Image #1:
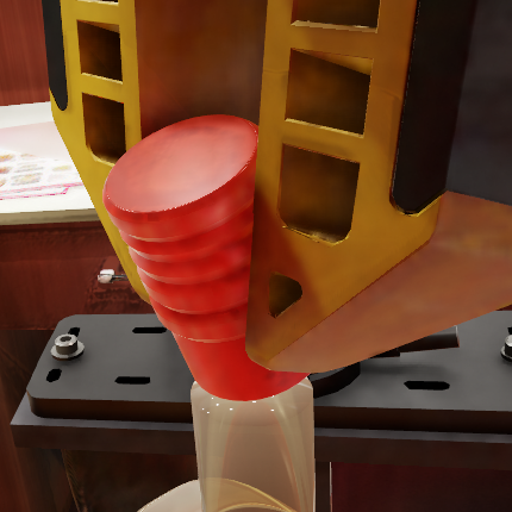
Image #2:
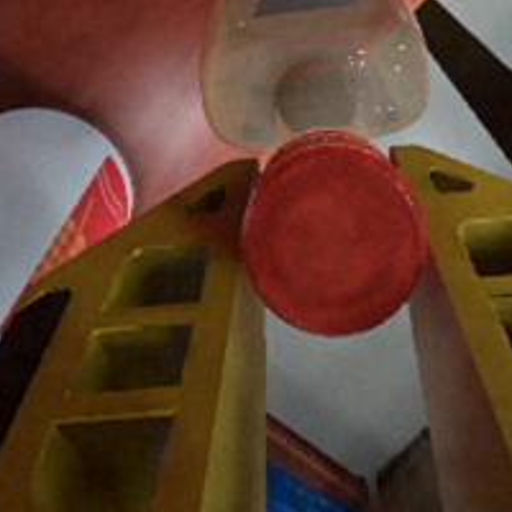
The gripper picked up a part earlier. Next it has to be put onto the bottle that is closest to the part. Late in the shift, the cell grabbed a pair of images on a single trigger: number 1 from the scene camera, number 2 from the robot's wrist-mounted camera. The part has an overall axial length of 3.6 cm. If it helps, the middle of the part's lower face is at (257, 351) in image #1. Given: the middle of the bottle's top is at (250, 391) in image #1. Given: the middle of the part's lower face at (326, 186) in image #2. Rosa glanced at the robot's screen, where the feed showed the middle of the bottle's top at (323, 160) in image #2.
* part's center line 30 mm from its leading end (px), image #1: (194, 200)
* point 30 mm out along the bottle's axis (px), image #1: (239, 214)
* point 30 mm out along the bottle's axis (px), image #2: (333, 258)
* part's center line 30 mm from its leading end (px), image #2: (332, 228)
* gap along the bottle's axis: 6.3 mm
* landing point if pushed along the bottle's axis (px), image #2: (325, 170)
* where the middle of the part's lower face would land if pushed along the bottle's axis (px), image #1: (259, 385)
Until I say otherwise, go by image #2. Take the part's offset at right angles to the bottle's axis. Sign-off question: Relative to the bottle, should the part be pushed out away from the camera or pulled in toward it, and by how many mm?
In toward the camera, 1.9 mm
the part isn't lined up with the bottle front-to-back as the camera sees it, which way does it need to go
forward, toward the camera
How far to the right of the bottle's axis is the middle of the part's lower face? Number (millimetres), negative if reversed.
0.1
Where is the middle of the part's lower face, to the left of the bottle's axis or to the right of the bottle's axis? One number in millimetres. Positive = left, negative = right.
-0.1
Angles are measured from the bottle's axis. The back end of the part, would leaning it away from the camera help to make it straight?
Yes
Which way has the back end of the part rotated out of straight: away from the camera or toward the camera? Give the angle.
Toward the camera, 18°
